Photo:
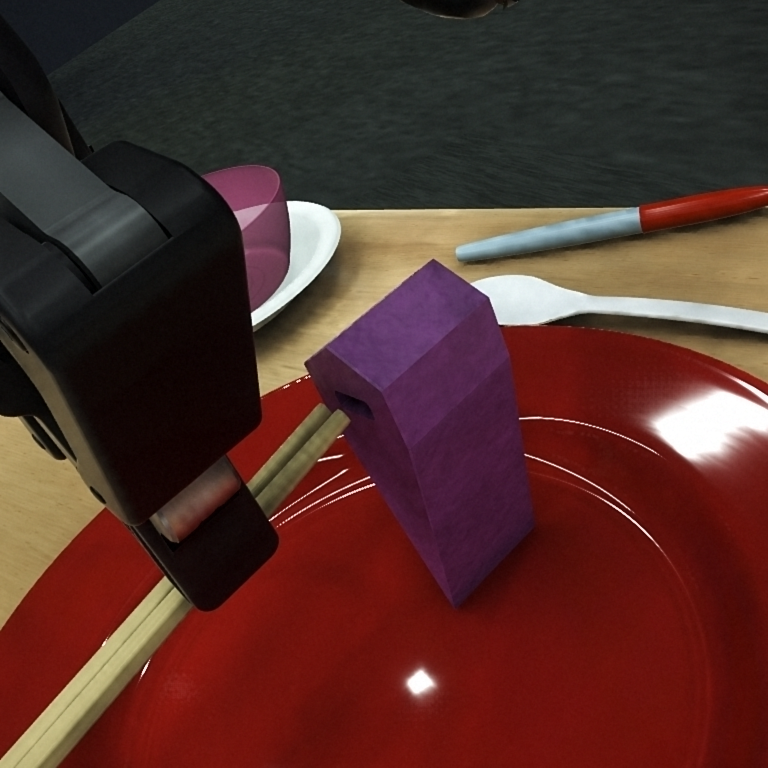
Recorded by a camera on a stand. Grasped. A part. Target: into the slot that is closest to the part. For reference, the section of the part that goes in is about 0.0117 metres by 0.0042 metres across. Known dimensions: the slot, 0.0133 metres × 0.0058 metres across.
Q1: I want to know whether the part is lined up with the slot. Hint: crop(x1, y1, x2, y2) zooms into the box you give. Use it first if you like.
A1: crop(250, 320, 430, 500)
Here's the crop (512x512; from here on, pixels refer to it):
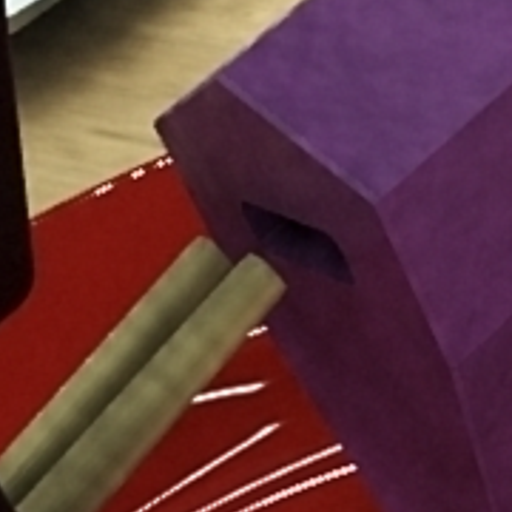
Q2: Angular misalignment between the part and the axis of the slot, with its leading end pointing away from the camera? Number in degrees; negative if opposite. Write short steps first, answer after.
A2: Leading end at (242, 262)
10 mm back along its center line: (162, 353)
If it were straight, that would be at (153, 339)
The difference has a component of 4.3 px away from the camera
At about 3.81 px/mm, that's 4.3 / 3.81 = 1.1 mm
Its rear end leans asin(1.1 / 10) = 6° that way, so its leading end points toward the camera
Answer: -6
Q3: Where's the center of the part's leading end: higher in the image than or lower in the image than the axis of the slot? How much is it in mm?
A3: 1.7 mm higher
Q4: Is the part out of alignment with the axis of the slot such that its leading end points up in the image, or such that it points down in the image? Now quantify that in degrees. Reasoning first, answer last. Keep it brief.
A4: Leading end at (242, 262)
10 mm back along its center line: (162, 353)
If it were straight, that would be at (153, 339)
The difference has a component of 16.7 px down in the image
At about 12.47 px/mm, that's 16.7 / 12.47 = 1.3 mm
Its rear end leans asin(1.3 / 10) = 7° that way, so its leading end points up in the image
Answer: 7° up
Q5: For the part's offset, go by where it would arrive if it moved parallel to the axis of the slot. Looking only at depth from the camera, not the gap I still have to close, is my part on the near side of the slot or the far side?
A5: It's on the far side.
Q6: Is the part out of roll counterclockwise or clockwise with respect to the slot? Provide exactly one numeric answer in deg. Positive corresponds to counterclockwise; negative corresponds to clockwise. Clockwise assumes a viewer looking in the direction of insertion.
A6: 6
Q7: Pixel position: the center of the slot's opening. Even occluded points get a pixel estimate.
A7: (296, 242)
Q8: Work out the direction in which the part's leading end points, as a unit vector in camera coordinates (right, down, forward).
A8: [0.62, -0.72, 0.30]
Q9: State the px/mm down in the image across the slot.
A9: 12.2
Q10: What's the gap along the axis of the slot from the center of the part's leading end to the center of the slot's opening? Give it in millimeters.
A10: 4.2 mm
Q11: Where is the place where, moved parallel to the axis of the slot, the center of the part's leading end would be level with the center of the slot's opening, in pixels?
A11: (278, 231)
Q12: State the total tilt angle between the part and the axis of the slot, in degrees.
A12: 10
